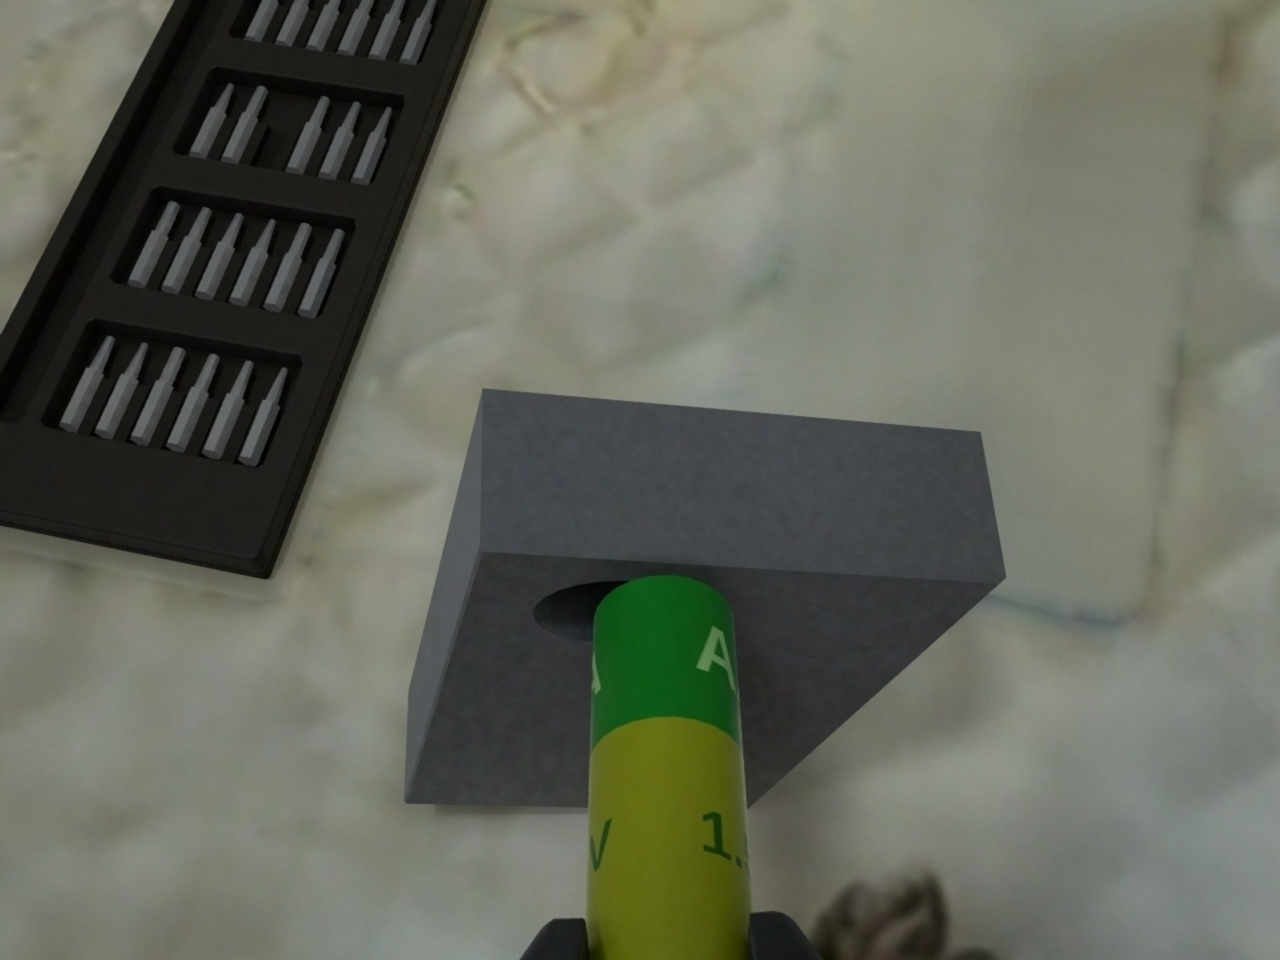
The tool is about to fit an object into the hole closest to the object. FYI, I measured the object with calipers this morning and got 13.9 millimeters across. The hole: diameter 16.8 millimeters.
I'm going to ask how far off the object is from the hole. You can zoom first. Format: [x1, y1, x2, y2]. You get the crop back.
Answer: [430, 330, 1060, 960]
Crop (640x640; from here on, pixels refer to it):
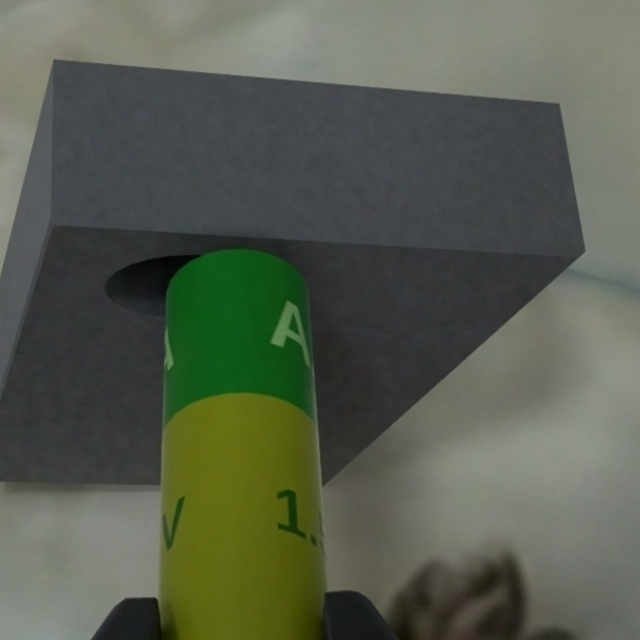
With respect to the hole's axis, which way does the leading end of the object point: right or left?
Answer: Right
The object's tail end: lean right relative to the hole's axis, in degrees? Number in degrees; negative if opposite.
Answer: -1.6
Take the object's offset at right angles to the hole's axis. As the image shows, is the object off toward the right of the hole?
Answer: Yes
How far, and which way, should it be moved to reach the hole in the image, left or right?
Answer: 5.3 mm left
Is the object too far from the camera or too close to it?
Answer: Too close to the camera, by 7.7 mm.
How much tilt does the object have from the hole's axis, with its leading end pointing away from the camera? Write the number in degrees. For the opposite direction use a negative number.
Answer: 19.1
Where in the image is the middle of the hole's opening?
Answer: [185, 287]
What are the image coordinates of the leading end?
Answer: [237, 286]
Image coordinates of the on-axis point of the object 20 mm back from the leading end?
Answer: [240, 456]
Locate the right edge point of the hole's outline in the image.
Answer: [265, 284]
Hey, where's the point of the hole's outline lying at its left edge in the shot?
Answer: [104, 290]
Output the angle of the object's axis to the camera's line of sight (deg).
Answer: 48.5
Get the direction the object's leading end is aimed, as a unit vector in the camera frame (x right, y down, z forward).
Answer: [0.00, -0.68, 0.73]
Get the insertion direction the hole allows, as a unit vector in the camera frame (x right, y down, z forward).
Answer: [-0.04, -0.88, 0.47]
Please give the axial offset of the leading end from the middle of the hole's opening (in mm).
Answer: 3.4
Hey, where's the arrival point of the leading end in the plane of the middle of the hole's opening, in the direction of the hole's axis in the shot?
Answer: [235, 255]
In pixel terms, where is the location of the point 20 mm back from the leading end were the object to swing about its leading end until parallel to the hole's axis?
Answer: [247, 488]
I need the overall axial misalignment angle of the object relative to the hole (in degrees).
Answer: 19.1
